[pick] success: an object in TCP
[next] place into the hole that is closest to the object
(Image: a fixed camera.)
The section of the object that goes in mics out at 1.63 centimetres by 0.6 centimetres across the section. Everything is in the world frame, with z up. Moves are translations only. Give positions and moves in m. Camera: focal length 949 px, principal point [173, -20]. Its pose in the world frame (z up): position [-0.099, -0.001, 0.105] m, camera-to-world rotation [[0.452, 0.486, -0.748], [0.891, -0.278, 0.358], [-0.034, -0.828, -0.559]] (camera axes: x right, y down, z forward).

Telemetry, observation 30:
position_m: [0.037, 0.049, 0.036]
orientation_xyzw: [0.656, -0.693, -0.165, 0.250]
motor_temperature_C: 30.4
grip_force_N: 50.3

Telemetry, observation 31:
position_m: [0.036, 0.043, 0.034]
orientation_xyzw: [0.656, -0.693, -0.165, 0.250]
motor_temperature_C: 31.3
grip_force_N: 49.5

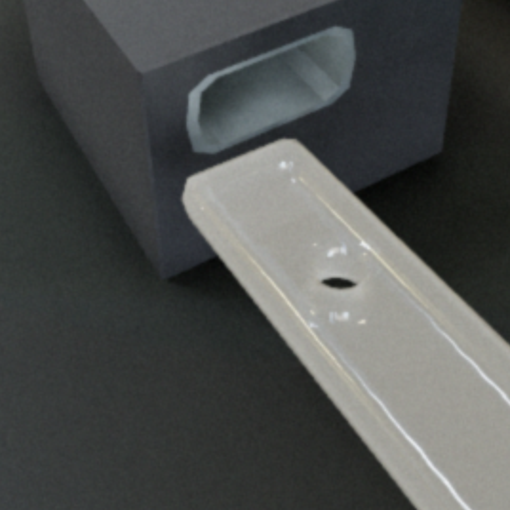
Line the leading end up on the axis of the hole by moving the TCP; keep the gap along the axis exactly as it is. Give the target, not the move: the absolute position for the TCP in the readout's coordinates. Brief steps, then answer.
Now at [0.036, 0.043, 0.034]
Move by [0.000, 0.010, 0.003]
x: 0.036 + 0.000 = 0.036
y: 0.043 + 0.010 = 0.053
z: 0.034 + 0.003 = 0.037
Final answer: [0.036, 0.053, 0.037]
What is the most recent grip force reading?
49.5 N
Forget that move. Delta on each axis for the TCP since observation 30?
[-0.001, -0.006, -0.002]
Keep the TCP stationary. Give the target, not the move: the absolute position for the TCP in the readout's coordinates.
[0.036, 0.043, 0.034]
